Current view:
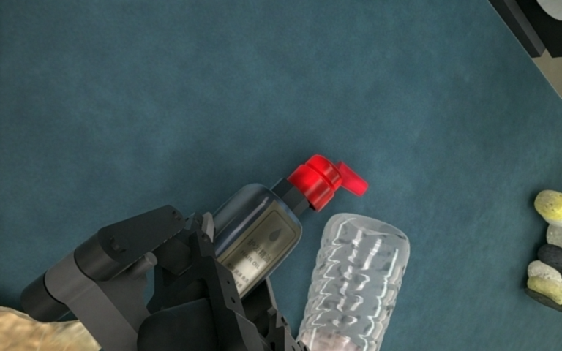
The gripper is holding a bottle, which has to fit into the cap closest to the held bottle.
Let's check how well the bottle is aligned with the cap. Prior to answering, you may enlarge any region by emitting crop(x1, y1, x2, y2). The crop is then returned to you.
crop(200, 140, 340, 280)
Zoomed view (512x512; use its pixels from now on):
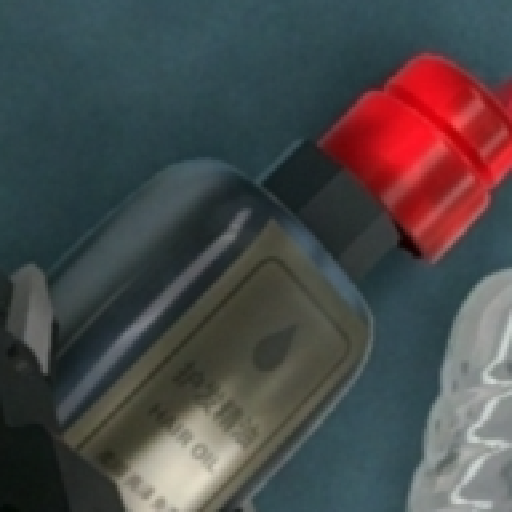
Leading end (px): [346, 188]
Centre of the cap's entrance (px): [369, 208]
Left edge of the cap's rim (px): [317, 157]
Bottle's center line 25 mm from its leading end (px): [248, 288]
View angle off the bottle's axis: 78.5 degrees
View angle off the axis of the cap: 82.5 degrees
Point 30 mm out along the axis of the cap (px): [259, 323]
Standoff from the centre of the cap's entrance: 2 mm
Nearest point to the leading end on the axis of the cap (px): [363, 215]
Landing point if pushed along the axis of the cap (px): [354, 180]

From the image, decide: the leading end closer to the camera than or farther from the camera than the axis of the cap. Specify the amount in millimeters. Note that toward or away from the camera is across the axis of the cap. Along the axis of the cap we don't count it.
Hard to tell from this view: probably between 20 mm closer and 3 mm closer. I'd look again from closer, or from another side.

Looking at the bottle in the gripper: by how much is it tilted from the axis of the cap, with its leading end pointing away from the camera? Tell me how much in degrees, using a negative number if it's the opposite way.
4.1

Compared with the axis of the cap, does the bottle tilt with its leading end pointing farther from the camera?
Yes

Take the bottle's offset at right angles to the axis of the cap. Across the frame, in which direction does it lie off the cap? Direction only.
left

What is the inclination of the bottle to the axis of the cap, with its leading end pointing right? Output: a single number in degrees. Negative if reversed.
0.6
